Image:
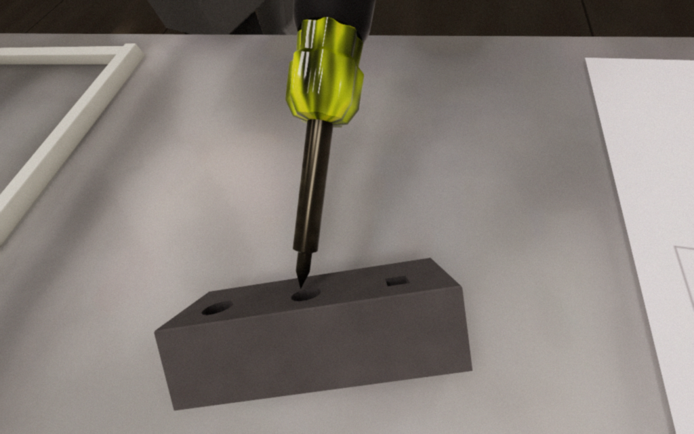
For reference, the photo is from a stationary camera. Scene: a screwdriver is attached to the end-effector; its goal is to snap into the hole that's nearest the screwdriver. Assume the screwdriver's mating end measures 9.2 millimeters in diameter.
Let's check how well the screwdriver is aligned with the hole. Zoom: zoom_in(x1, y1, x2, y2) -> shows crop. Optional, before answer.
zoom_in(250, 210, 370, 330)
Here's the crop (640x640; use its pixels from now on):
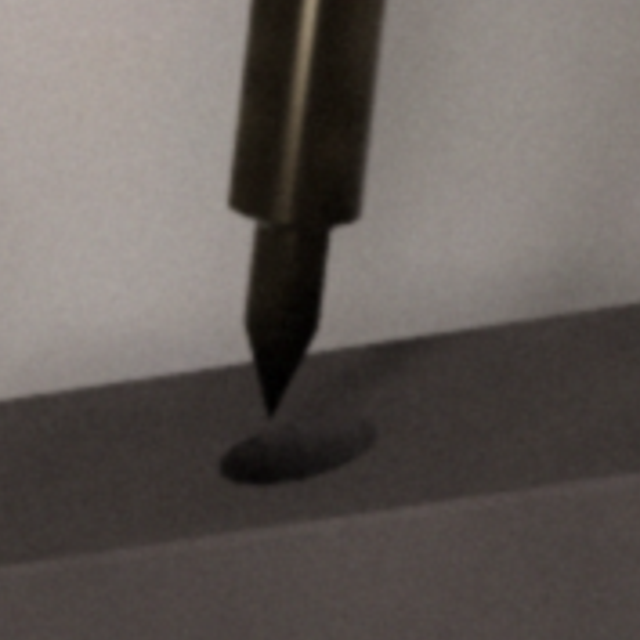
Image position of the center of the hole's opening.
(299, 448)
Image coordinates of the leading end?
(269, 421)
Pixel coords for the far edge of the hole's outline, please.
(293, 421)
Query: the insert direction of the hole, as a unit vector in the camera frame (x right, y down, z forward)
[0.16, 0.98, 0.11]
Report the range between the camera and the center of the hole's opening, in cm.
9.8 cm
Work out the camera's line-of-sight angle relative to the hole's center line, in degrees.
69.7 degrees
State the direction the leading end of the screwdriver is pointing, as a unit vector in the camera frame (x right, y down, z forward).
[-0.13, 0.99, 0.09]
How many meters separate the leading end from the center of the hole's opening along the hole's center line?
0.0005 m
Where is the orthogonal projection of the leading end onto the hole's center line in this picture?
(298, 441)
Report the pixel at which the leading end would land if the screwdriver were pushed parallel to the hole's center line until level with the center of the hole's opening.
(270, 428)
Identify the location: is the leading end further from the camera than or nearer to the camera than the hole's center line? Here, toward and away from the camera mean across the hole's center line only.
Further
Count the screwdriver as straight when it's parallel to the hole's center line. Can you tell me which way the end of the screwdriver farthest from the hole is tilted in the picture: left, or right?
Right
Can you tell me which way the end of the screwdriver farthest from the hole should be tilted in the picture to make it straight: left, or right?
Left
